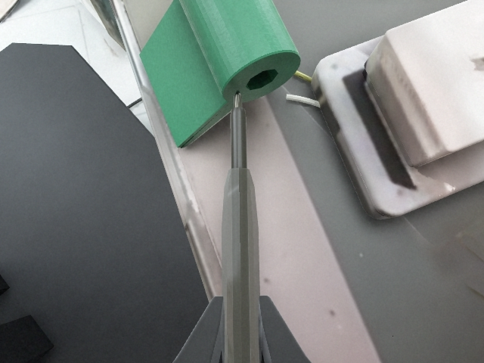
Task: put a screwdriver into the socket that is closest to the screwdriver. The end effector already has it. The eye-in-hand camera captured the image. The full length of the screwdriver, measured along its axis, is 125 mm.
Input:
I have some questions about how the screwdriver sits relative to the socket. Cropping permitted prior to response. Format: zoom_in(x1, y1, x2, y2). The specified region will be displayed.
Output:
zoom_in(190, 40, 320, 170)
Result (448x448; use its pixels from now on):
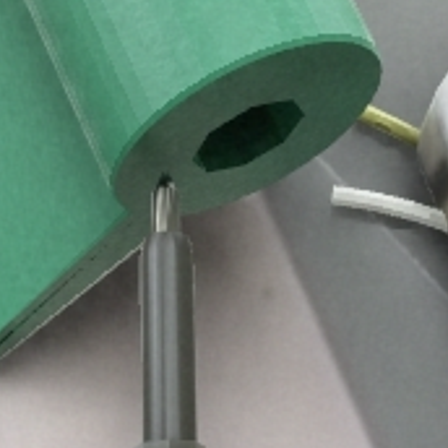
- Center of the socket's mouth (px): (248, 137)
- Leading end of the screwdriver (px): (165, 167)
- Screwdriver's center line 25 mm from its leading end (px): (169, 398)
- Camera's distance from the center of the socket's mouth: 13.0 cm
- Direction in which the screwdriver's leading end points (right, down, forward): [-0.02, -0.98, 0.17]
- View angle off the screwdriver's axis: 65 degrees

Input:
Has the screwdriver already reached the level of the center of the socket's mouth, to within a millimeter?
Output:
Yes
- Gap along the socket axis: 0.4 mm
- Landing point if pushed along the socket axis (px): (164, 164)

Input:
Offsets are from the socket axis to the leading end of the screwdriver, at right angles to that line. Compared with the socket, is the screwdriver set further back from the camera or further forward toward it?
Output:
Further forward

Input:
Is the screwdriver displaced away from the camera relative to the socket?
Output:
No

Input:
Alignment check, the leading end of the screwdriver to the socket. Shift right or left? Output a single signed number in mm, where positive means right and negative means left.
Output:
9.2

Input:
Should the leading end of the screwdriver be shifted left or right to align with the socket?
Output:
Right

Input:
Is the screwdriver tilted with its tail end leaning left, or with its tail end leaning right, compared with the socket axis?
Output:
Left

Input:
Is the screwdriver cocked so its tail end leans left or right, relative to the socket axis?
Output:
Left
